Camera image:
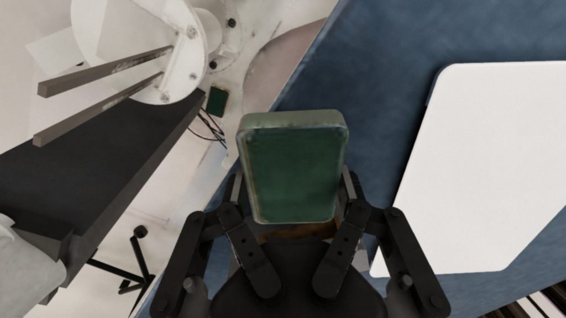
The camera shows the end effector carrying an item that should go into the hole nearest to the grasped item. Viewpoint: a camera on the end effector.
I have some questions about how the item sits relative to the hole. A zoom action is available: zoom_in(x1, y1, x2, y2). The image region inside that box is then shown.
zoom_in(200, 80, 430, 310)
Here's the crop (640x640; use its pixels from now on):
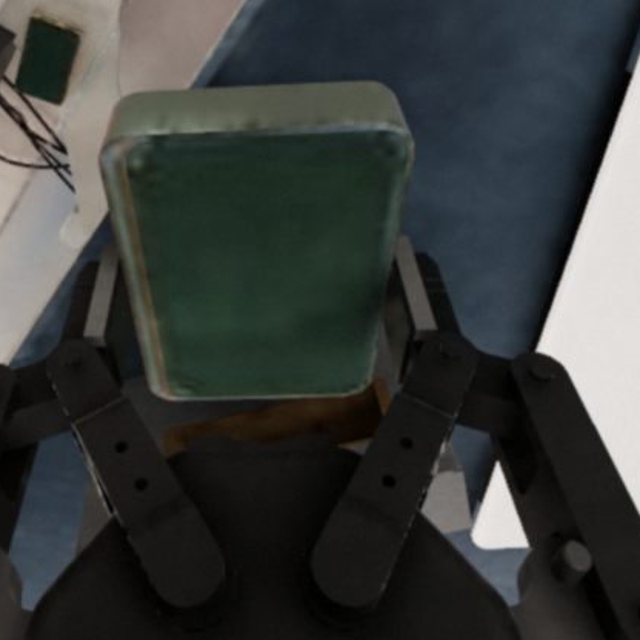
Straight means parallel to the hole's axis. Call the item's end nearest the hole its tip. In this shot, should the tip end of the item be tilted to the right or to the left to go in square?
It should be tilted to the right.
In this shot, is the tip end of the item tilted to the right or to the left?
It's tilted to the left.
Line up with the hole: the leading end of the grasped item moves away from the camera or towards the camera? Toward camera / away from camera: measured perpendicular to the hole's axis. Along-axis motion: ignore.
towards
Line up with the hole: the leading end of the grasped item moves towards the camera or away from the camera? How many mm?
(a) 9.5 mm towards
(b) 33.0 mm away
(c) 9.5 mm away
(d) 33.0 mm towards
a
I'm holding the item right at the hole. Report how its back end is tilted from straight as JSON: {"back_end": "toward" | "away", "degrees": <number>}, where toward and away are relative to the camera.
{"back_end": "toward", "degrees": 11.7}
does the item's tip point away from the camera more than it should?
yes
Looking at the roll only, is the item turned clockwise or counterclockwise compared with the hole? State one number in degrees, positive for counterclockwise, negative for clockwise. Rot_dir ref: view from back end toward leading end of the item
-3.8
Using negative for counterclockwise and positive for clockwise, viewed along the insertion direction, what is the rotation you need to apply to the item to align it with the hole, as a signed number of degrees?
-3.8°
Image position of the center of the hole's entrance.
(274, 431)
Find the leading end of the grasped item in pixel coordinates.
(258, 375)
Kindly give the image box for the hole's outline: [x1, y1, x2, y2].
[172, 382, 388, 483]
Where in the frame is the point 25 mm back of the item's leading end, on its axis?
(257, 330)
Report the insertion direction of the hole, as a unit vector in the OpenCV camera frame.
[0.30, 0.80, 0.53]
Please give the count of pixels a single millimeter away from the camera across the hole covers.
2.3
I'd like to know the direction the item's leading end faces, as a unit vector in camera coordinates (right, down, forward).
[0.04, 0.75, 0.66]
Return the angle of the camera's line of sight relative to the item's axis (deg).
34.3
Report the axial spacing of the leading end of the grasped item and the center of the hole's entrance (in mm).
19.2
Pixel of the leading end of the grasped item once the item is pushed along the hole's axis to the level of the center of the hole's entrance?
(273, 409)
